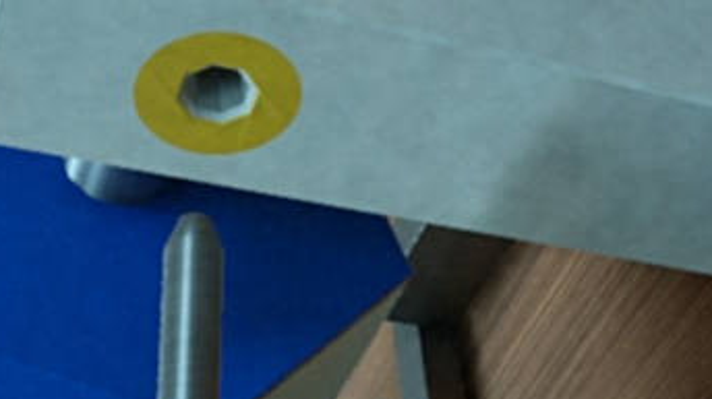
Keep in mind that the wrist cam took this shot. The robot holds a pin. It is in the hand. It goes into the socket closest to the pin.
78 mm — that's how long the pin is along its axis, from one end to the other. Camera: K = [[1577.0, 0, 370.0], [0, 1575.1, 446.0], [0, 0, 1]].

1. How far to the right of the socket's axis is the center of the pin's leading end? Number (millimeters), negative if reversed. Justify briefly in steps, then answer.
Leading end at (195, 218), socket at (218, 96)
Gap along the axis ≈ 34.9 mm
Pushed straight in, it lands at (187, 40)
Its miss has a component of 27.3 px to the left
Scale that way ≈ 6.66 px/mm
Offset = 27.3 / 6.66 = 4.1 mm
Final answer: -4.1
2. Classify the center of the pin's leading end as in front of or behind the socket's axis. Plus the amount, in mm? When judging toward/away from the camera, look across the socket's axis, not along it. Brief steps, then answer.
Leading end at (195, 218), socket at (218, 96)
Gap along the axis ≈ 34.9 mm
Pushed straight in, it lands at (187, 40)
Its miss has a component of 56.6 px toward the viewer
Scale that way ≈ 4.98 px/mm
Offset = 56.6 / 4.98 = 11.4 mm
Final answer: 11.4 mm in front
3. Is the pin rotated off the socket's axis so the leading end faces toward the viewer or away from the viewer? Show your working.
Leading end at (195, 218)
20 mm back along its center line: (190, 355)
If it were straight, that would be at (200, 335)
The difference has a component of 24.5 px away from the viewer
At about 4.65 px/mm, that's 24.5 / 4.65 = 5.3 mm
Its rear end leans asin(5.3 / 20) = 15° that way, so its leading end points toward the viewer
Final answer: Toward
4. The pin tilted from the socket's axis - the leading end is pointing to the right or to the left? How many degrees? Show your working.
Leading end at (195, 218)
20 mm back along its center line: (190, 355)
If it were straight, that would be at (200, 335)
The difference has a component of 11.6 px to the left
At about 7.72 px/mm, that's 11.6 / 7.72 = 1.5 mm
Its rear end leans asin(1.5 / 20) = 4° that way, so its leading end points to the right
Final answer: 4° right
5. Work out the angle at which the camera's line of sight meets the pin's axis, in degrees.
64
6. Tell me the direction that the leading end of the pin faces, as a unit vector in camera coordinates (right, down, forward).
[0.00, -0.95, 0.31]
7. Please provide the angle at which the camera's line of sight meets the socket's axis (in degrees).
44
